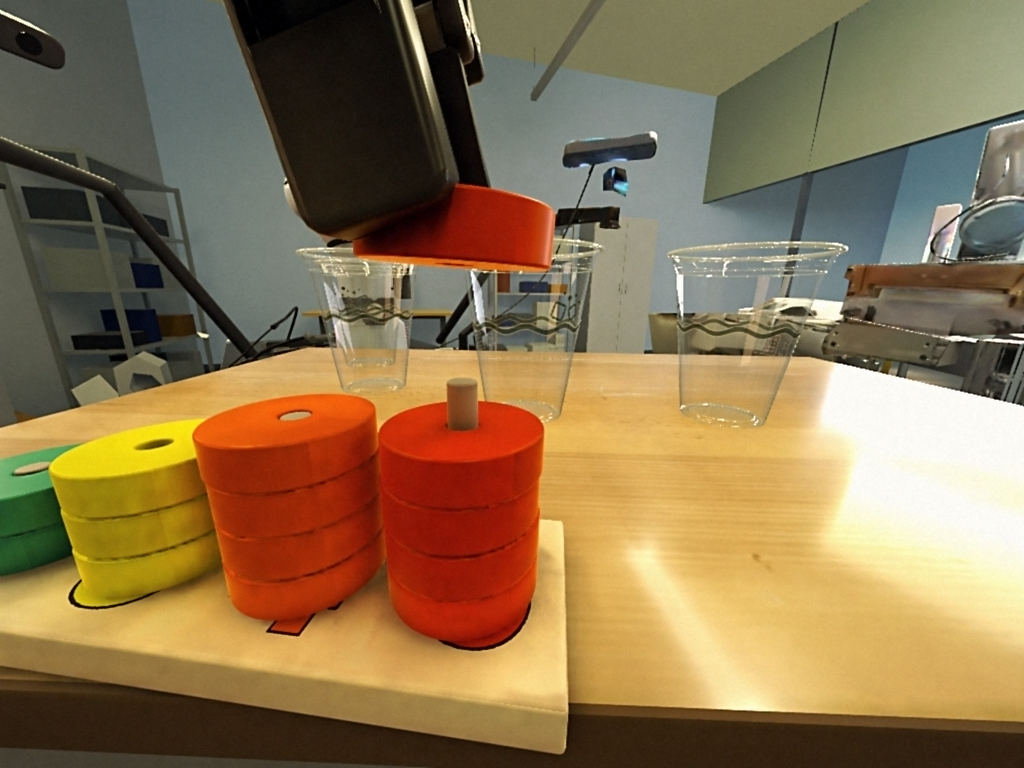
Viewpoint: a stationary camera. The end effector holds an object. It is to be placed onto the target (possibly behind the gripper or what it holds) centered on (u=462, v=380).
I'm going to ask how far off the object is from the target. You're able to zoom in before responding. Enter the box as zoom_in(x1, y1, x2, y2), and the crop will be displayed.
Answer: zoom_in(320, 130, 650, 460)
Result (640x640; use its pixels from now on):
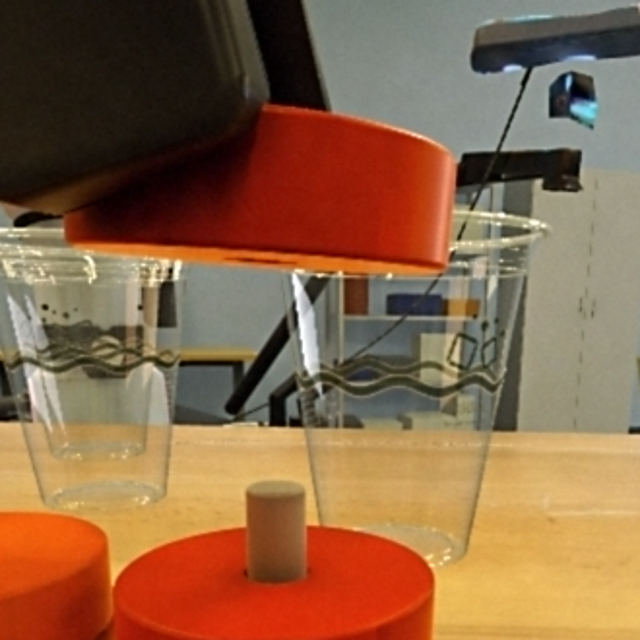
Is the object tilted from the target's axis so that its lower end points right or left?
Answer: Left
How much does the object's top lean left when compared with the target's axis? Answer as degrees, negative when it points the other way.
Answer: -3
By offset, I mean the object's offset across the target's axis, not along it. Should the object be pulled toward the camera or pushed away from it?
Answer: pushed
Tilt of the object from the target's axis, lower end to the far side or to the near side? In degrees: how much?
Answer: 1 deg to the far side
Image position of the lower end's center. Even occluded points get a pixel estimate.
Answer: (264, 261)
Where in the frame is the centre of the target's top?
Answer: (275, 485)
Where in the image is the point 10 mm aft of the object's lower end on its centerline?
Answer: (266, 153)
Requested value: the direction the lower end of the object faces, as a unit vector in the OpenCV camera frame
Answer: [-0.06, 0.96, 0.27]
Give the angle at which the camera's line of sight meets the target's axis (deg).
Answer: 76
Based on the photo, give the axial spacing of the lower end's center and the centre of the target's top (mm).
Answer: 23.9
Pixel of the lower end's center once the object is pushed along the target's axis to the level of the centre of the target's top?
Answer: (269, 491)
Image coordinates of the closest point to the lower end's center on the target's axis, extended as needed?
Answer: (270, 263)
